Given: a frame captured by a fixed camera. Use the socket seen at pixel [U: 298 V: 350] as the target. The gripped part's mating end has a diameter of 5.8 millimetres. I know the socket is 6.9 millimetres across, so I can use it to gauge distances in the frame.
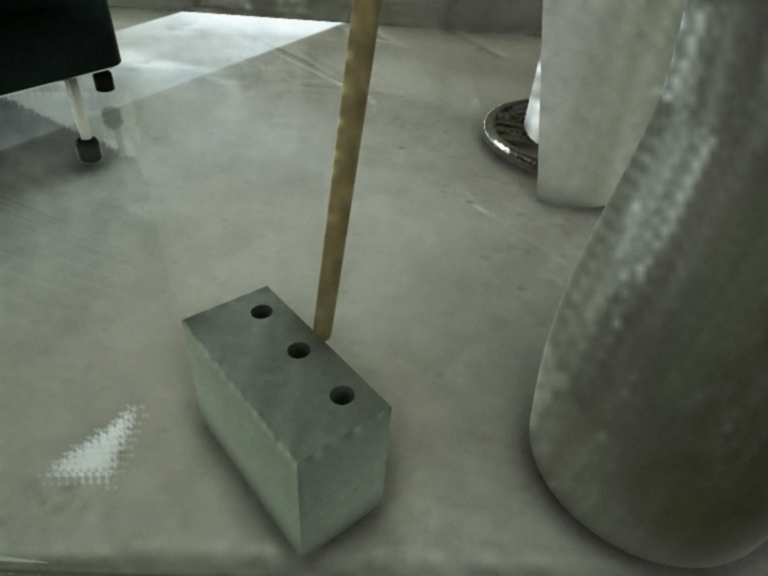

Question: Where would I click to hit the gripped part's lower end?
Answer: (321, 336)

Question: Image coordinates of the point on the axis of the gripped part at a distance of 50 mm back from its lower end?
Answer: (341, 190)

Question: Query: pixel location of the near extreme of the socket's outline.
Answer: (299, 358)

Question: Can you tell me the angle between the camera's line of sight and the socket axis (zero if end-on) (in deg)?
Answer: 46°

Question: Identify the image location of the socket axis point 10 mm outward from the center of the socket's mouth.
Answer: (297, 324)

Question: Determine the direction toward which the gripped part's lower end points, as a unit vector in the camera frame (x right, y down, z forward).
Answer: [-0.17, 0.78, 0.60]

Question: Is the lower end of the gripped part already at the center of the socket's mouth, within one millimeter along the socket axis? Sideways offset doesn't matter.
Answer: Yes

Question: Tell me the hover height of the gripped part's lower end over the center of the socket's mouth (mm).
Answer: 0.6 mm

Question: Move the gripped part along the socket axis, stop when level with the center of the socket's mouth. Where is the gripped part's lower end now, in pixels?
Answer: (321, 338)

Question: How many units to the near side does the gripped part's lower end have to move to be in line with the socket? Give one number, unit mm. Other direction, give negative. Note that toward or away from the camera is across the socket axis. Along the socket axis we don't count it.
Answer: 4.7

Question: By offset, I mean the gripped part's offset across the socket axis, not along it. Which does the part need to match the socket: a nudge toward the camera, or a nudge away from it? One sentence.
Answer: It needs a nudge toward the camera.

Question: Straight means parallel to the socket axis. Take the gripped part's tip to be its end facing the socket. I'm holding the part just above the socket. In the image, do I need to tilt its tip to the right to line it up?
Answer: Yes

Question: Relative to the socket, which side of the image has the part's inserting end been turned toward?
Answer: Left
